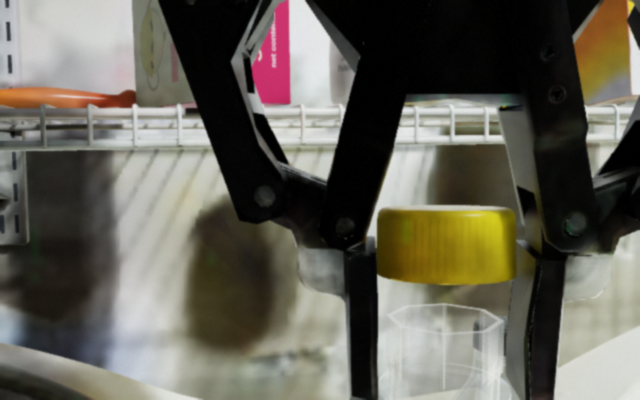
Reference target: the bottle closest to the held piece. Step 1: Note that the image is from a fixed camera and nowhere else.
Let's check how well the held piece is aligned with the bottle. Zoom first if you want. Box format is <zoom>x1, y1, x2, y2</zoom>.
<zoom>380, 140, 630, 390</zoom>
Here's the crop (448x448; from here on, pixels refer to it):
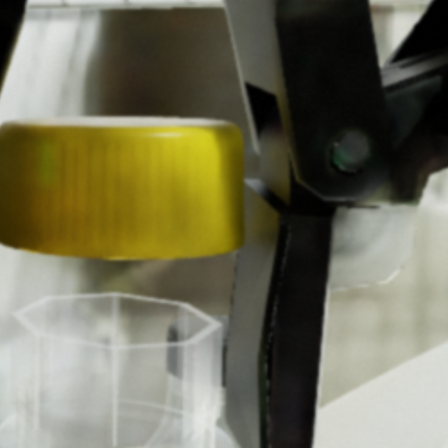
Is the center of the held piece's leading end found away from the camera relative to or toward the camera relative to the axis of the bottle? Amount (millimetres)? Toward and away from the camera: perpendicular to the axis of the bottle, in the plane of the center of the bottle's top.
away, 0.8 mm
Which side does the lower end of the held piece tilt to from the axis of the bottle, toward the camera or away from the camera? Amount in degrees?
toward, 3°
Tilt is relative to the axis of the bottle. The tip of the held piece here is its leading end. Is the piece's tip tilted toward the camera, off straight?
Yes.
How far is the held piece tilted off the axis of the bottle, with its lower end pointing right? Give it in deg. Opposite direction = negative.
1
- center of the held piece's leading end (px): [116, 240]
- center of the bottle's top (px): [115, 318]
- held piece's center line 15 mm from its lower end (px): [116, 134]
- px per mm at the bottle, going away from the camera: 1.9
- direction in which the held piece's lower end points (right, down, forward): [0.00, 1.00, 0.03]
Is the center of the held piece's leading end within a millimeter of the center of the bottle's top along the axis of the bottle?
no
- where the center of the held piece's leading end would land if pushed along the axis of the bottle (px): [115, 316]
